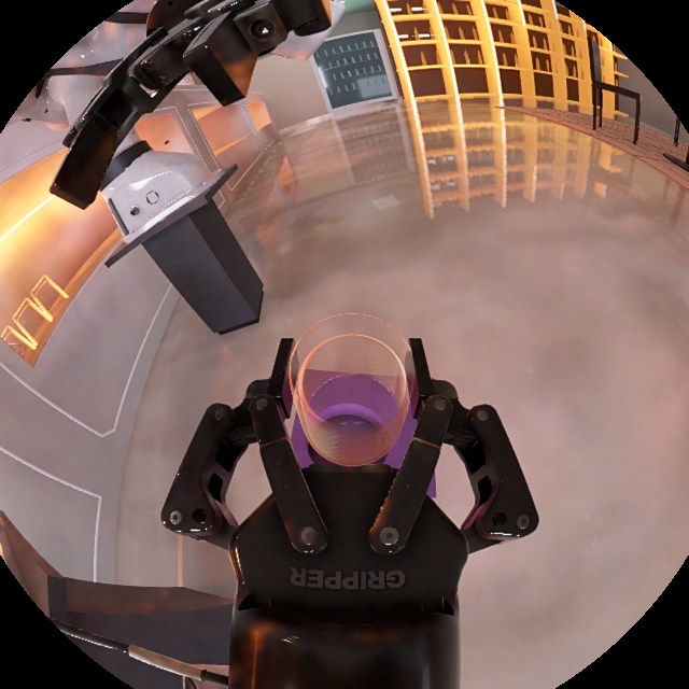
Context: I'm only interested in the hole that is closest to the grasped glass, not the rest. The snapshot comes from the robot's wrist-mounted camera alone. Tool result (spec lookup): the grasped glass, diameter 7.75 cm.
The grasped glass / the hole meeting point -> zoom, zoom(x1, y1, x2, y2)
zoom(190, 290, 470, 570)
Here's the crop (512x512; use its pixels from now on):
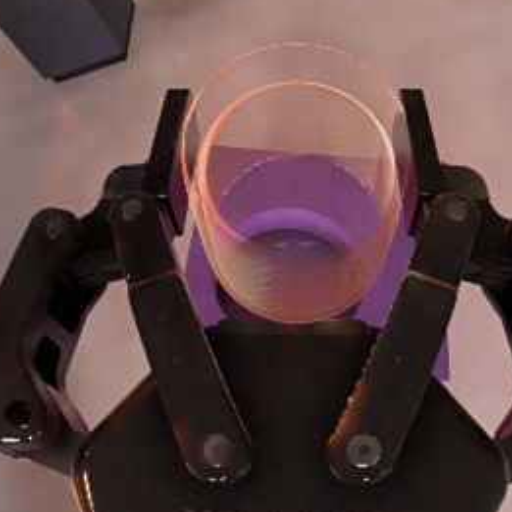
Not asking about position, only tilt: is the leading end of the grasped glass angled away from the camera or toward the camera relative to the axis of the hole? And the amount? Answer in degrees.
away, 13.1°
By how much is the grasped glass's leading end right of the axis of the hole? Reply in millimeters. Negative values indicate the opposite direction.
1.4
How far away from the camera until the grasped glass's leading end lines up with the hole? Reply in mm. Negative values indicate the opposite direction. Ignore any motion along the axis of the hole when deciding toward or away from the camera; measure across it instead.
3.5
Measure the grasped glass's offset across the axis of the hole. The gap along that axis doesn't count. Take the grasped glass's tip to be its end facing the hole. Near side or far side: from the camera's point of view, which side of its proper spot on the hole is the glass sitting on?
Near side
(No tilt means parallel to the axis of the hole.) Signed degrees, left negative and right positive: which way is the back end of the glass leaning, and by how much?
-2.0°
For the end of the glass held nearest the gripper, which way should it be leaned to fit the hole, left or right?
right
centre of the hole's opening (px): (289, 273)
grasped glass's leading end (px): (297, 232)
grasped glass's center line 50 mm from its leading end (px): (296, 192)
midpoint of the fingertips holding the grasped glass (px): (296, 99)
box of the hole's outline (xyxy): [212, 208, 366, 346]
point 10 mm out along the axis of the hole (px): (290, 265)
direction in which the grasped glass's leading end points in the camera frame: [0.03, 0.51, 0.86]
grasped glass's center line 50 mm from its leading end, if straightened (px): (305, 163)
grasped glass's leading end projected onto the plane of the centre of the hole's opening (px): (291, 280)
